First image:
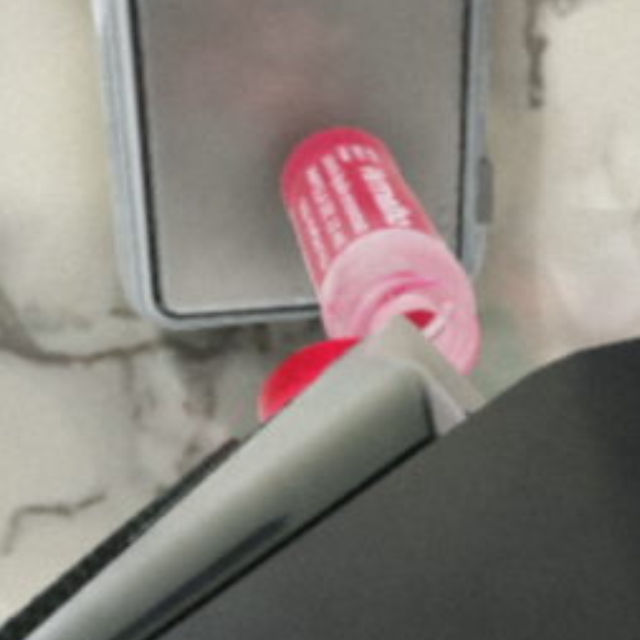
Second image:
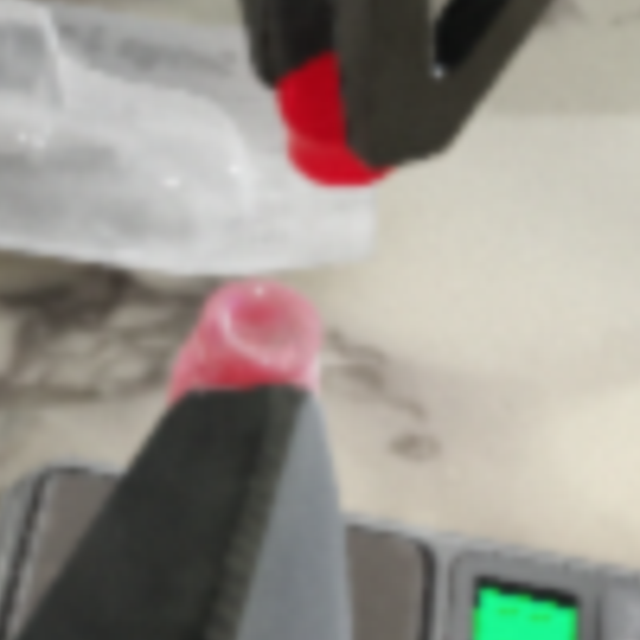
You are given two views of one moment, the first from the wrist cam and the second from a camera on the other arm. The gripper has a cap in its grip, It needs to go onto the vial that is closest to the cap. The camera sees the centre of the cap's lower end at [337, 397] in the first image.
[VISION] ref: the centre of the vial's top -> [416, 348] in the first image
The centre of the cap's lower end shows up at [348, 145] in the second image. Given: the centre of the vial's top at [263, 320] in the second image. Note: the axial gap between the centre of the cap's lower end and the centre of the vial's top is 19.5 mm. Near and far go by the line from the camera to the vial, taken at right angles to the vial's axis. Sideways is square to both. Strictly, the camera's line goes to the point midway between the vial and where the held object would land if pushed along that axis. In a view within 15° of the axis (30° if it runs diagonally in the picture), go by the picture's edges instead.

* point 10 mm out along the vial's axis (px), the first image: [435, 388]
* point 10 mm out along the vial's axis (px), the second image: [281, 259]
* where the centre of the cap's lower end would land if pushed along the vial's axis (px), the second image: [314, 261]
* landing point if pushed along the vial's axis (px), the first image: [311, 315]
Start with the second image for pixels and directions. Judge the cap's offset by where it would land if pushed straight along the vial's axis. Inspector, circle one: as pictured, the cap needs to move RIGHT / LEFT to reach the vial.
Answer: Left
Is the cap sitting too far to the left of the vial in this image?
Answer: No
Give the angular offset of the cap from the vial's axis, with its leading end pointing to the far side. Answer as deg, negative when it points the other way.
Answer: 4
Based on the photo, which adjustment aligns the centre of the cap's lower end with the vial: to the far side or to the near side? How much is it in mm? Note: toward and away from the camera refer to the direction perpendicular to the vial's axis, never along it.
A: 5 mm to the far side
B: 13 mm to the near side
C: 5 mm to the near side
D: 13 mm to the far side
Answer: B
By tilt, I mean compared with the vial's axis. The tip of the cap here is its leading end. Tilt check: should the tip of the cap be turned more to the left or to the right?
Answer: left
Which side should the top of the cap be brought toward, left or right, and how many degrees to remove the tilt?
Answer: Right, 13°
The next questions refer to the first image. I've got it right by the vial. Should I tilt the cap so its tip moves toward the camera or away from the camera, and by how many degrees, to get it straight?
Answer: Tip away from the camera, 13°
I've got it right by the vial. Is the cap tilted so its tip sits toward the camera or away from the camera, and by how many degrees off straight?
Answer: Tip toward the camera, 13°
